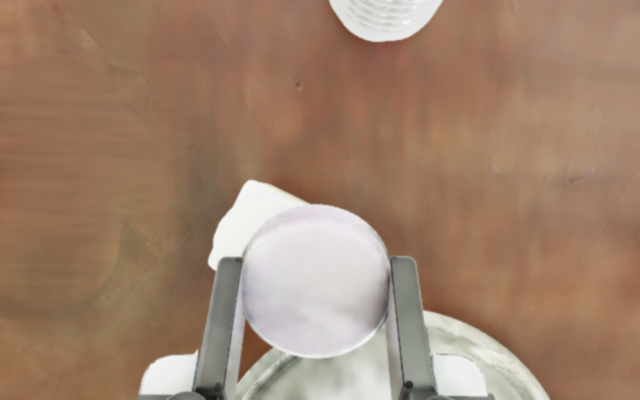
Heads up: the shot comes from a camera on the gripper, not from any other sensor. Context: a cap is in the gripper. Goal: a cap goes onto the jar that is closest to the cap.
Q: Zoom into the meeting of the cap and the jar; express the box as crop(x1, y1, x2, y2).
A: crop(200, 80, 520, 400)
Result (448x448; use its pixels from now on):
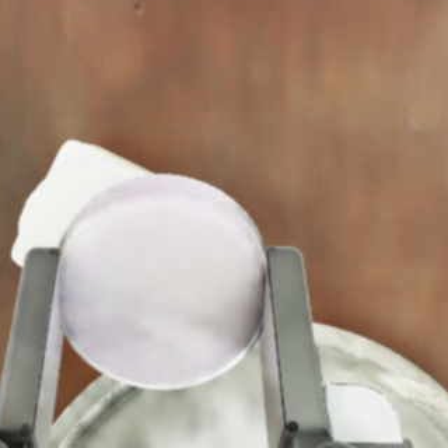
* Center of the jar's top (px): [89, 235]
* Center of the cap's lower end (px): [161, 274]
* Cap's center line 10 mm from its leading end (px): [162, 295]
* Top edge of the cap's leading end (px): [162, 171]
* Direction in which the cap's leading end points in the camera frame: [-0.02, -0.27, 0.96]
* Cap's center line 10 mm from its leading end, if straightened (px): [162, 282]
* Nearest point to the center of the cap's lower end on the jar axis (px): [70, 256]
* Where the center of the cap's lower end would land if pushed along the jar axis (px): [160, 250]

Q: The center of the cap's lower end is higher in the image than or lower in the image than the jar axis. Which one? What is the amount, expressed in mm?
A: 4 mm lower

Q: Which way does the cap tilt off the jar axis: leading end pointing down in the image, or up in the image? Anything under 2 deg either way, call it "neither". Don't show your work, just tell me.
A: Up

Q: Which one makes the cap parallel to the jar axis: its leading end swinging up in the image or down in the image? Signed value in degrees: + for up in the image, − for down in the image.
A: -15.6

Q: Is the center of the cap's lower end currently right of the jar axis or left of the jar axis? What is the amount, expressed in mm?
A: 19 mm right
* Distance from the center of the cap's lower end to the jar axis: 19 mm
